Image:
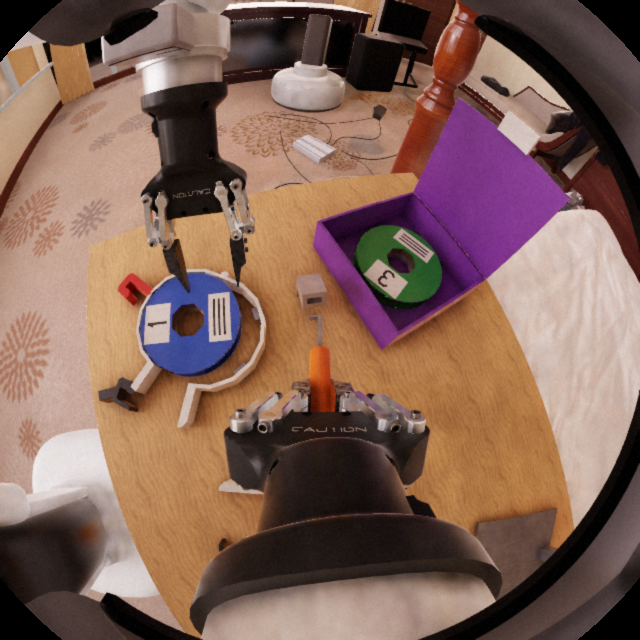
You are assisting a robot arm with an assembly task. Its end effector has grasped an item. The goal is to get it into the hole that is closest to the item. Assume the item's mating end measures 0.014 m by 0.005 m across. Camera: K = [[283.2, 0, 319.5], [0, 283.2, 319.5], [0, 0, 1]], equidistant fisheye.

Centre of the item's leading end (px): [315, 316]
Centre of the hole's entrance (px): [314, 300]
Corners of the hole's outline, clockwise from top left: [307, 298], [322, 296], [322, 302], [307, 304]
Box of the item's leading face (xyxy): [308, 314, 322, 319]
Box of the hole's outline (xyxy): [307, 296, 322, 304]
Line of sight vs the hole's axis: 38.5°
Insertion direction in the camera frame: [-0.22, -0.64, 0.74]
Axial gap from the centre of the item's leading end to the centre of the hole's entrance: 25 mm
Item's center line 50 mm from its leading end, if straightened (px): [326, 352]
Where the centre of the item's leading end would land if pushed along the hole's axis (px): [310, 302]
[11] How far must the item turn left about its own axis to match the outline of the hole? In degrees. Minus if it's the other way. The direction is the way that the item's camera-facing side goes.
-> -6.8
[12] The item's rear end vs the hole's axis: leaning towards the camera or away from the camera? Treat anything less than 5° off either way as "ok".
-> ok
